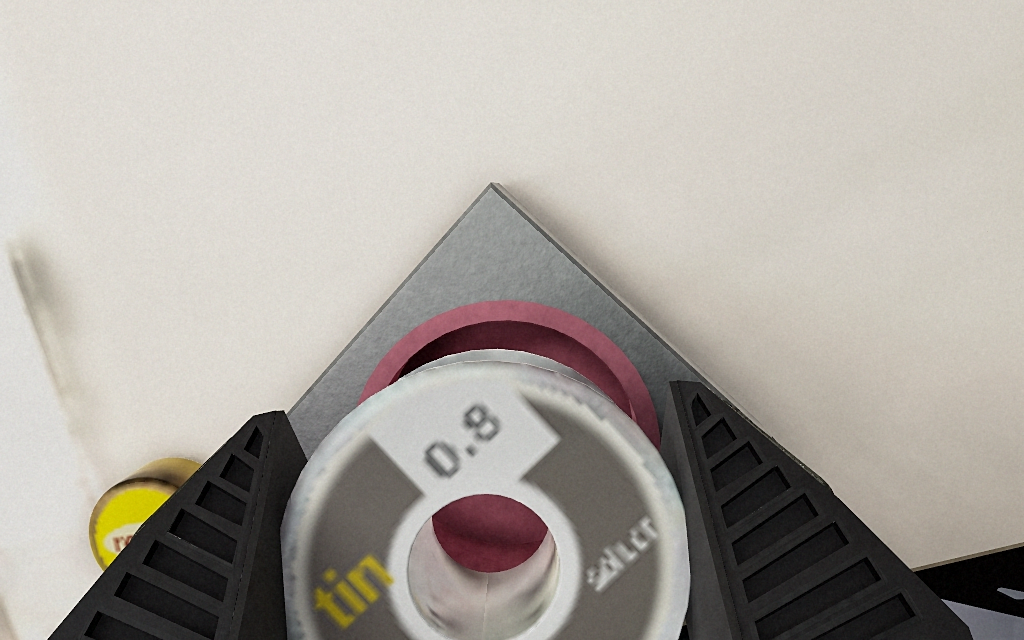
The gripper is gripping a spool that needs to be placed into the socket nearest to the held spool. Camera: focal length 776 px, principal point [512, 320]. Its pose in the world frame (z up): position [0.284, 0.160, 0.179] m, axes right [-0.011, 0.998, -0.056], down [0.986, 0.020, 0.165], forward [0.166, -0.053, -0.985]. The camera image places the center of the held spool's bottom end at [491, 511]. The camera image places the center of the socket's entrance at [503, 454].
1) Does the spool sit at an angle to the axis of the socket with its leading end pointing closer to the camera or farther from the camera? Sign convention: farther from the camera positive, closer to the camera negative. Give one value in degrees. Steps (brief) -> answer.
If it were straight, the spool would be seen about 24° from end-on
It's seen about 15° from end-on
Its rear end leans 24 - 15 = 9° closer to the camera, so its leading end points farther from the camera
=> 9
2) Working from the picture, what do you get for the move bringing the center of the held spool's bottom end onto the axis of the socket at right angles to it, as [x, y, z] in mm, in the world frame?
[0.0, 0.2, 0.0]
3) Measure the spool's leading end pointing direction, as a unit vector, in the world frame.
[0.15, -0.07, -0.99]
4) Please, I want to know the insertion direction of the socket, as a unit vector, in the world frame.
[0.00, 0.00, -1.00]
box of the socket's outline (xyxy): [370, 321, 639, 580]
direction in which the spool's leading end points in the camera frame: [-0.01, -0.01, 1.00]
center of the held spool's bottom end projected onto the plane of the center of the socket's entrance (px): [502, 454]
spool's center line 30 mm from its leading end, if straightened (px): [473, 601]
